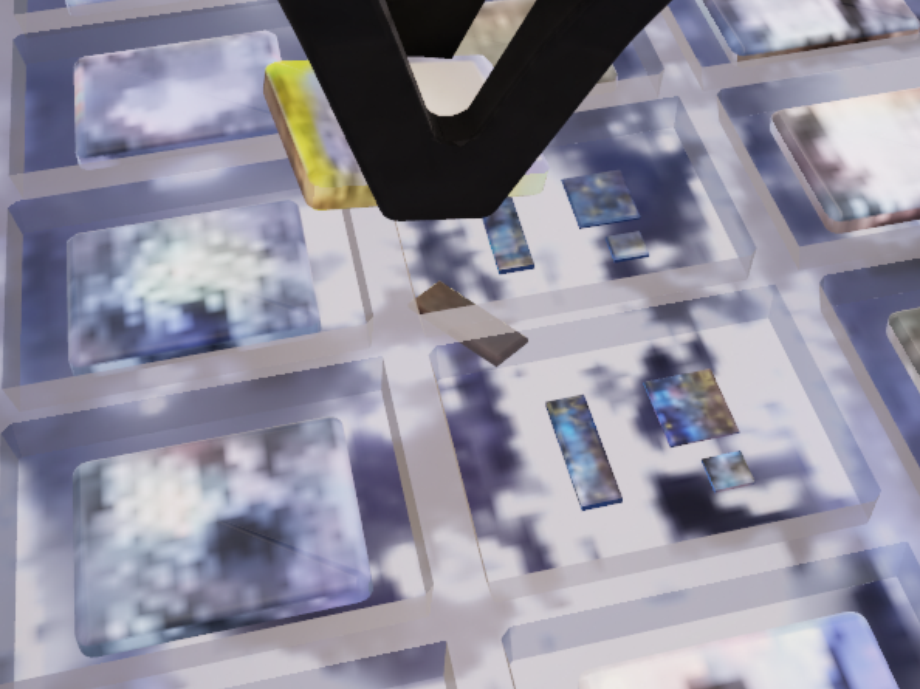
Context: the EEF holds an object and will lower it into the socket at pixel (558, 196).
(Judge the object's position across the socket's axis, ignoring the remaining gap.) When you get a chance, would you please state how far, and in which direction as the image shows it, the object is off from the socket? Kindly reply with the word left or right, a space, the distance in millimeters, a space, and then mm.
left 21 mm

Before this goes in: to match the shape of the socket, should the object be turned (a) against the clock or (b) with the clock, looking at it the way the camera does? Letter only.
b

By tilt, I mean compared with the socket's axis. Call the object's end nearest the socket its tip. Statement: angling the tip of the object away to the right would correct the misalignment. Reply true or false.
true

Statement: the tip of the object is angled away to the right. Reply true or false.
false

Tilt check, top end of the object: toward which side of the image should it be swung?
Left

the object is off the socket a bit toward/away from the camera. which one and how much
toward, 1 mm

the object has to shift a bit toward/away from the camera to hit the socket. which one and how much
away, 1 mm

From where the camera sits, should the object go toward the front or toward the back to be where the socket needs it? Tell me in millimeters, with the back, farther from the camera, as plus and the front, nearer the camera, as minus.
+1 mm
